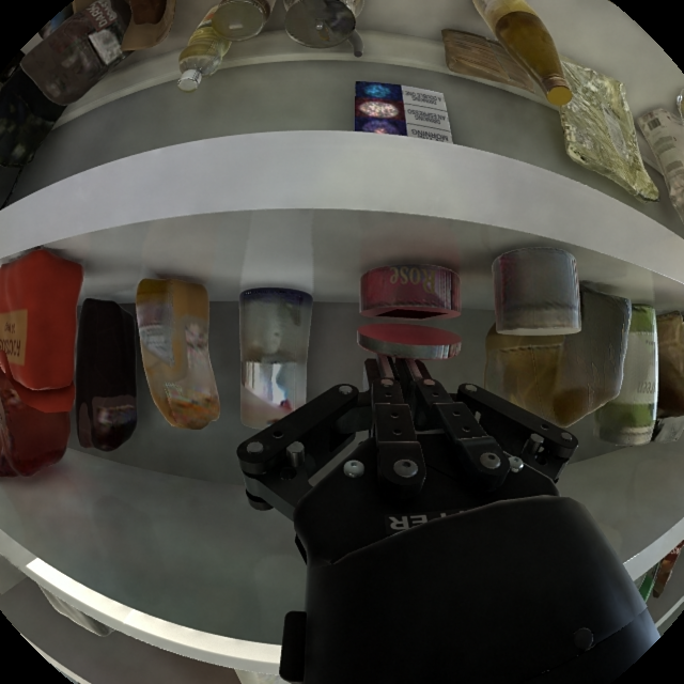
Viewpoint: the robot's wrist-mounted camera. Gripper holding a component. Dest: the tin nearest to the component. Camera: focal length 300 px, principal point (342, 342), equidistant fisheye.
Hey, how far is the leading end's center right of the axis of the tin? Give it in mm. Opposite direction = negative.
-0.4
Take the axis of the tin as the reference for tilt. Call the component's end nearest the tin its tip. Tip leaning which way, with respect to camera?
Toward the camera.
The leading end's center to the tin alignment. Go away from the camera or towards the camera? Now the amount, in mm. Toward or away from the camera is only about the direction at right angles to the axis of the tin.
Can't tell exactly from this view: probably between 4.0 mm towards and 18.0 mm away. A closer look or another angle would help.
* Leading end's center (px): (409, 332)
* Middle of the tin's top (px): (410, 314)
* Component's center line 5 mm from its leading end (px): (409, 340)
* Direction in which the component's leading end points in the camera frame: [0.04, -0.97, -0.23]
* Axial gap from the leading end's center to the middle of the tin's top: 12.1 mm
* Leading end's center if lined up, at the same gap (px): (410, 333)
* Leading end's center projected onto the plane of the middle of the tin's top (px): (409, 313)
